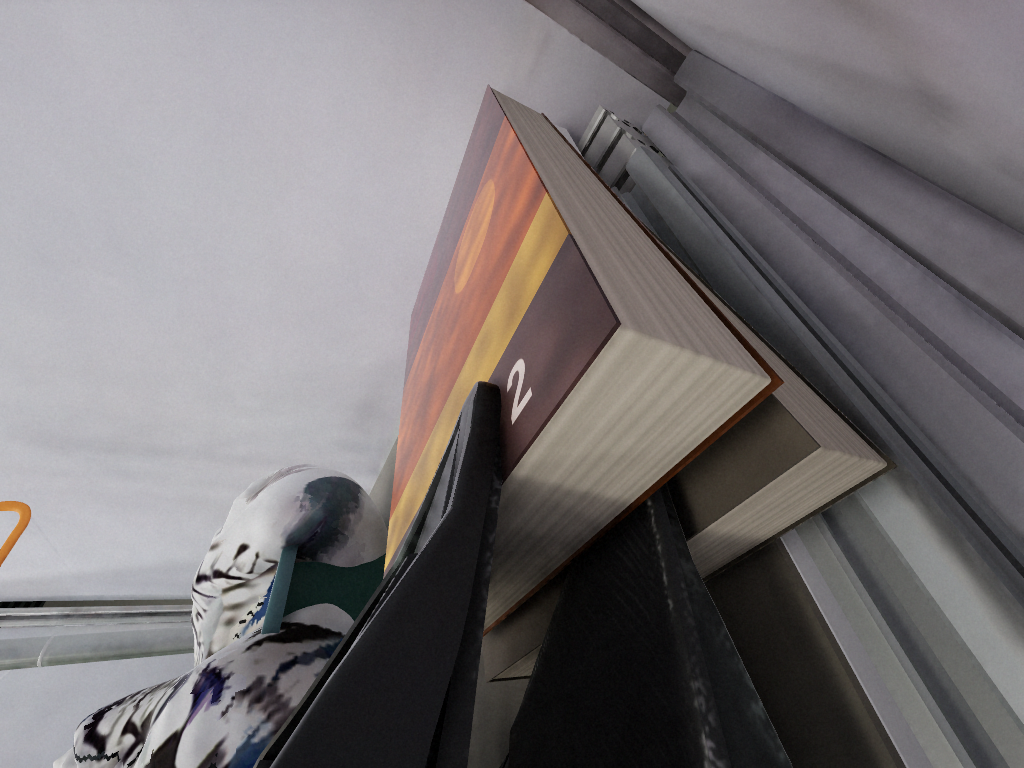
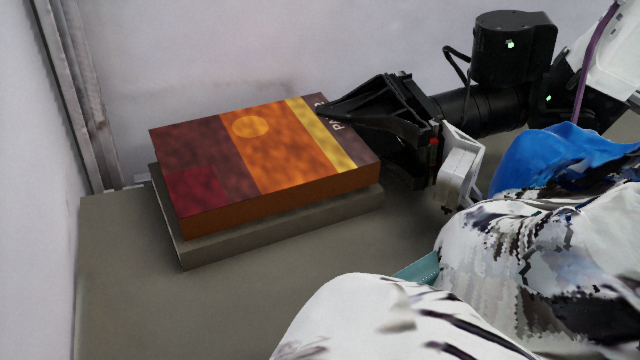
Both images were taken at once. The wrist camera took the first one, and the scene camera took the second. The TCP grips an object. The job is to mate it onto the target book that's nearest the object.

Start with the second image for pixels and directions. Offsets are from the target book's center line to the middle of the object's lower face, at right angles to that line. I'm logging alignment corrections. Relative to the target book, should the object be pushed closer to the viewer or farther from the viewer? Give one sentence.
It should be pushed closer to the viewer.
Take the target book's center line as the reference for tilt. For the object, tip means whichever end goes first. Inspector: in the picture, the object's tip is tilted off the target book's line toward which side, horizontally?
Right
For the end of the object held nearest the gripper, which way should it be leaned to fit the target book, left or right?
right
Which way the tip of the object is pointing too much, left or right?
It points too much to the right.
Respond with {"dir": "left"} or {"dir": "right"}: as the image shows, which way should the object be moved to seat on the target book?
{"dir": "right"}
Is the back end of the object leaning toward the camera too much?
Yes
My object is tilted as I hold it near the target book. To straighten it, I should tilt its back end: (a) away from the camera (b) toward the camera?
a
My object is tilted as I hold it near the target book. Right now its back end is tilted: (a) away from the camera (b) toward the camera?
b
